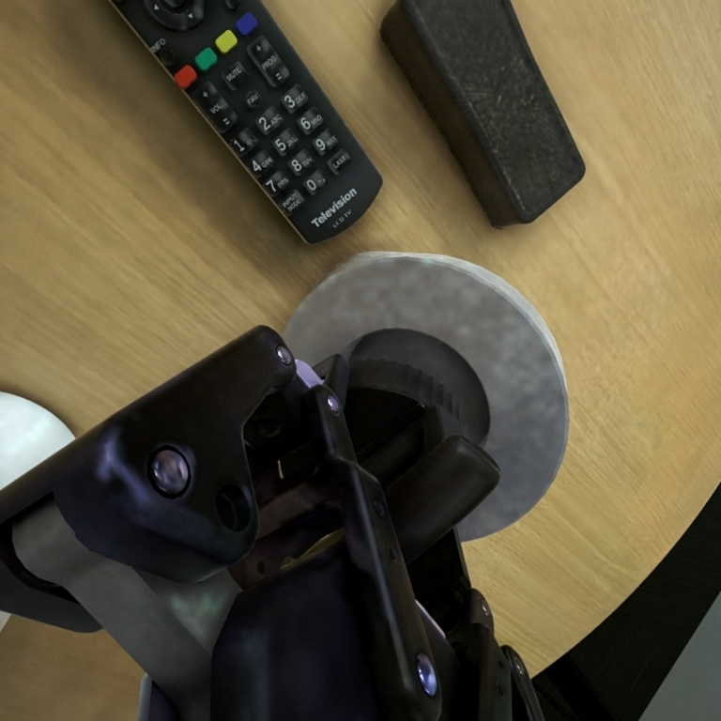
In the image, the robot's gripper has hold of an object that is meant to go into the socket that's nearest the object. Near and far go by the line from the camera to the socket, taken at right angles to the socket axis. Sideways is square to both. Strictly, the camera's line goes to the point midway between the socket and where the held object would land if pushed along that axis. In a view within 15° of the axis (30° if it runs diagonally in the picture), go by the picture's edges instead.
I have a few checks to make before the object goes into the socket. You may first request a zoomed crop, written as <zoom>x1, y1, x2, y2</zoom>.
<zoom>260, 260, 550, 550</zoom>
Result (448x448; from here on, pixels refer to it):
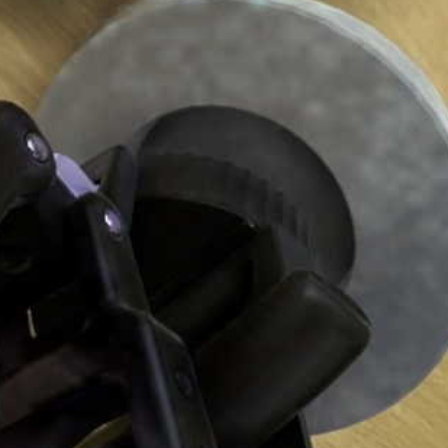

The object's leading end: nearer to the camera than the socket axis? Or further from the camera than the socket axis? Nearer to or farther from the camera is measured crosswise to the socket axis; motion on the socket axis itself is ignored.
further

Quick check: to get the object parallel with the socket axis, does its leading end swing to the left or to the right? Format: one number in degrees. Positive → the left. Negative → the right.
-16
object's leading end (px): (182,272)
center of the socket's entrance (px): (217,235)
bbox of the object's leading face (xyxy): [53, 150, 320, 374]
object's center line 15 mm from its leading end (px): (175,309)
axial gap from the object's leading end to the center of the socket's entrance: 9.7 mm
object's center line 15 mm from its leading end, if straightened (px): (160,299)
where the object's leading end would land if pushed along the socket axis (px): (195,256)
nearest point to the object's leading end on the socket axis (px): (205,249)
